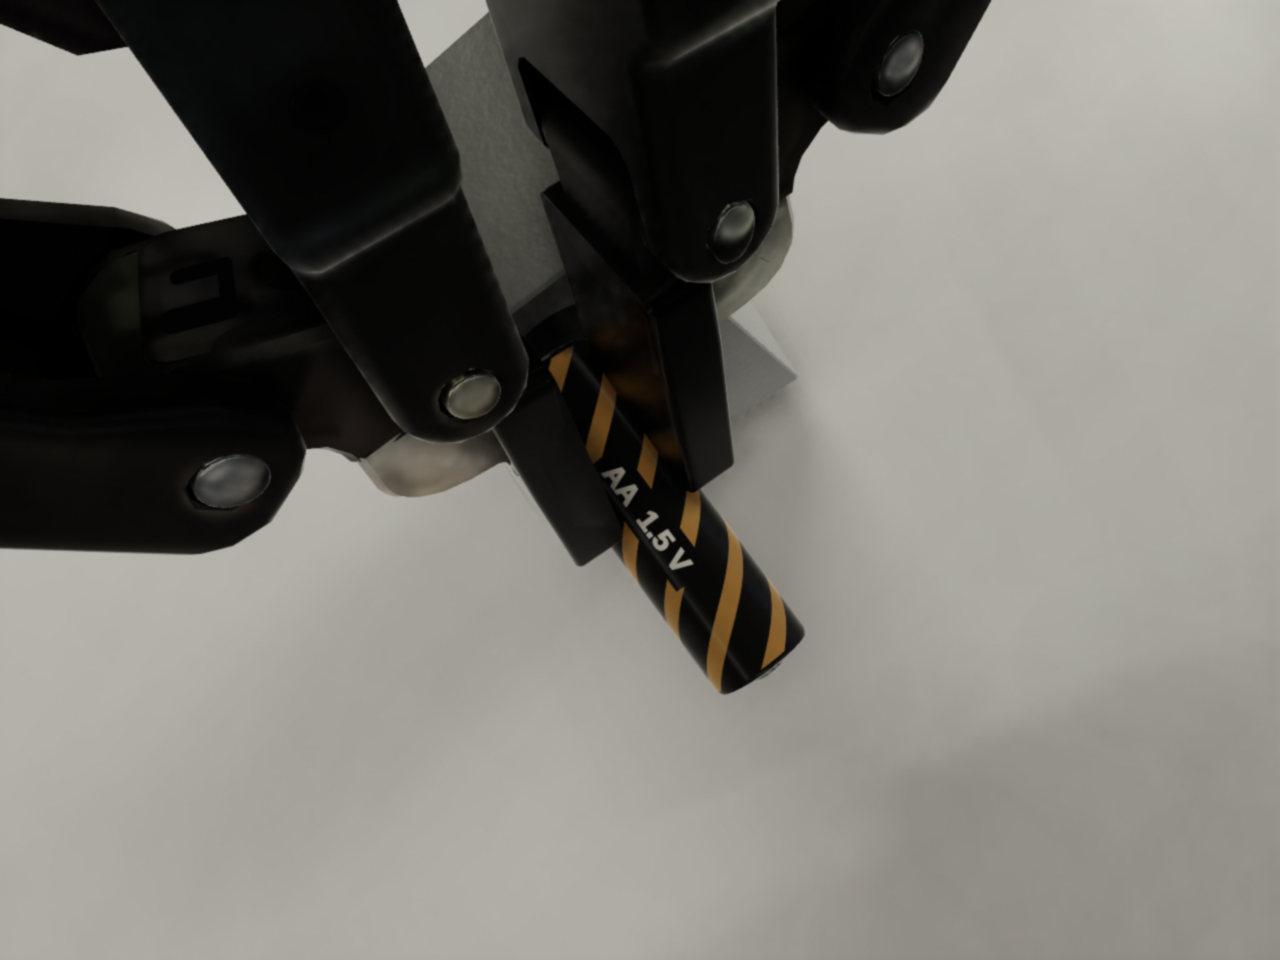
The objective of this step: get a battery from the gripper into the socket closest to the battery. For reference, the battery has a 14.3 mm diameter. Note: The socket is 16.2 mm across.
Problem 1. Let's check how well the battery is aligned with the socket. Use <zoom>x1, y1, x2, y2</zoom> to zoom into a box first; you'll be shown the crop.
<zoom>360, 110, 900, 650</zoom>
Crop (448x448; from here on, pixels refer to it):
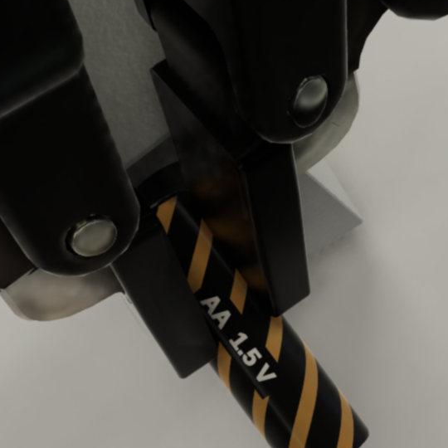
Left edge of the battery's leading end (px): (118, 241)
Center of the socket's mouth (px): (171, 187)
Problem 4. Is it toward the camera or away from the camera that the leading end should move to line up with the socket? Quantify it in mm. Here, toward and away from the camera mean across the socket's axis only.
1 mm away
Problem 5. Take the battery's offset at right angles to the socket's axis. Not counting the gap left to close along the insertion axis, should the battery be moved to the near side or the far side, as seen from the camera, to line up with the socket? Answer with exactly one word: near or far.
far
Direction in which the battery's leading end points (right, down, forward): [-0.60, -0.80, 0.06]
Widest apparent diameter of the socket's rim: 98 px
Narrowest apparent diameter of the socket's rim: 41 px
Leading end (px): (153, 214)
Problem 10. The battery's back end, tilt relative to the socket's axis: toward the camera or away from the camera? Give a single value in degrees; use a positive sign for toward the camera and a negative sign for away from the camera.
-10.7
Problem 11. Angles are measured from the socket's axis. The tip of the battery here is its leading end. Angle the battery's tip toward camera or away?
away
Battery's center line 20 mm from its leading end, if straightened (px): (211, 319)
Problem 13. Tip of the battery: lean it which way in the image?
Right
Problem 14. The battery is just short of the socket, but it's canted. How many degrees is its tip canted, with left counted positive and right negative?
+7.5°
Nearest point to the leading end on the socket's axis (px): (180, 203)
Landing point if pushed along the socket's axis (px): (145, 199)
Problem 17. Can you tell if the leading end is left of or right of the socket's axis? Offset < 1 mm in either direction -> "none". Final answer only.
Left
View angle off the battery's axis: 77.6°
